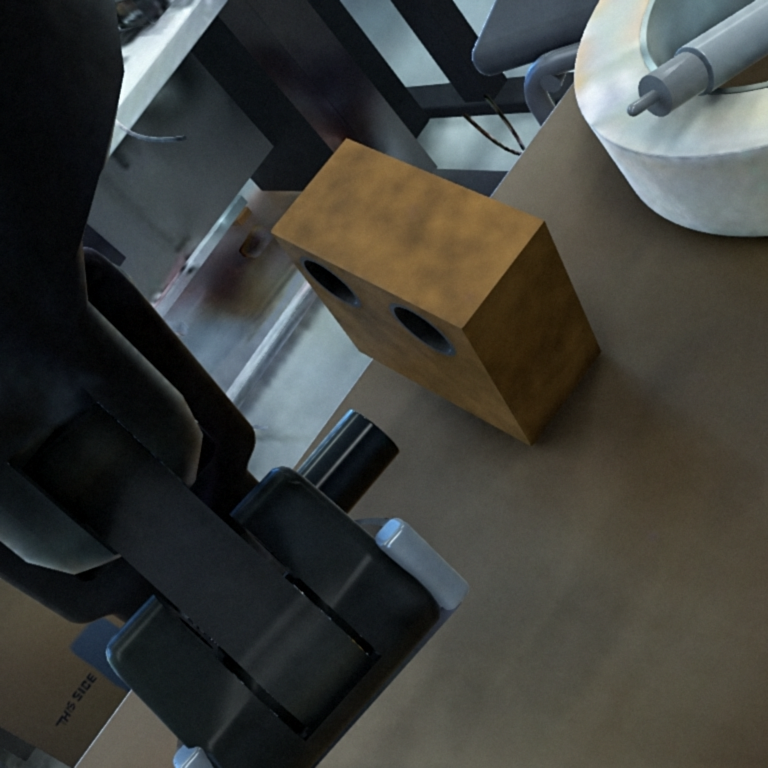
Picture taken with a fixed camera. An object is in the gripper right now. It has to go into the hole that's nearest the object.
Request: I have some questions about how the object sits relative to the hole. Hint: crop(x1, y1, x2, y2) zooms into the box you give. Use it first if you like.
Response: crop(250, 270, 570, 590)
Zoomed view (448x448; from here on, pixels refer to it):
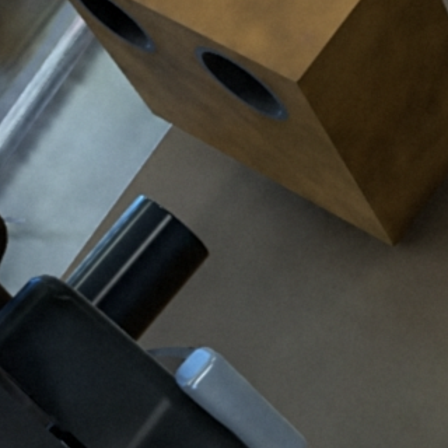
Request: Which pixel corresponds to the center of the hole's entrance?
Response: [241, 83]
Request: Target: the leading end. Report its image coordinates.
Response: [175, 224]
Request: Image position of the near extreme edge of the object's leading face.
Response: [180, 219]
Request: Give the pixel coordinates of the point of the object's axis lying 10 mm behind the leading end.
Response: [125, 283]
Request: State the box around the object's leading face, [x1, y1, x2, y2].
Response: [140, 194, 211, 254]
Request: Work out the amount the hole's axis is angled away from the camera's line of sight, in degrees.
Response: 75
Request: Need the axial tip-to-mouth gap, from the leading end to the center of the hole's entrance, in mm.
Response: 22
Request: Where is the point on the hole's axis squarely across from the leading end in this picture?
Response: [143, 210]
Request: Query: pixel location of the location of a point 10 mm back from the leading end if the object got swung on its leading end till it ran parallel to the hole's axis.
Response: [128, 285]
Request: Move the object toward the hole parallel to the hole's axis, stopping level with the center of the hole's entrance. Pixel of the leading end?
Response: [274, 94]
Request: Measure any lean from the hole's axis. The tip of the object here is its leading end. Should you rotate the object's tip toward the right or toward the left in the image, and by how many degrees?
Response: Toward the left, 3°
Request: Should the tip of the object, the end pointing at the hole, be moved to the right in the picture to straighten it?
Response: No
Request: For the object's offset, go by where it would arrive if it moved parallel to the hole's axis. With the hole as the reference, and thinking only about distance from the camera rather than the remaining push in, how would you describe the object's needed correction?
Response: Further from the camera
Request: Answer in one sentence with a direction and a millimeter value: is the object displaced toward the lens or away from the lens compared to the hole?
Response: It is displaced 6 mm toward the lens.
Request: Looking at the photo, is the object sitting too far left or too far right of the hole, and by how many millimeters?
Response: Too far right, 4 mm
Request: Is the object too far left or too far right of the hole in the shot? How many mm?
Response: Right, 4 mm
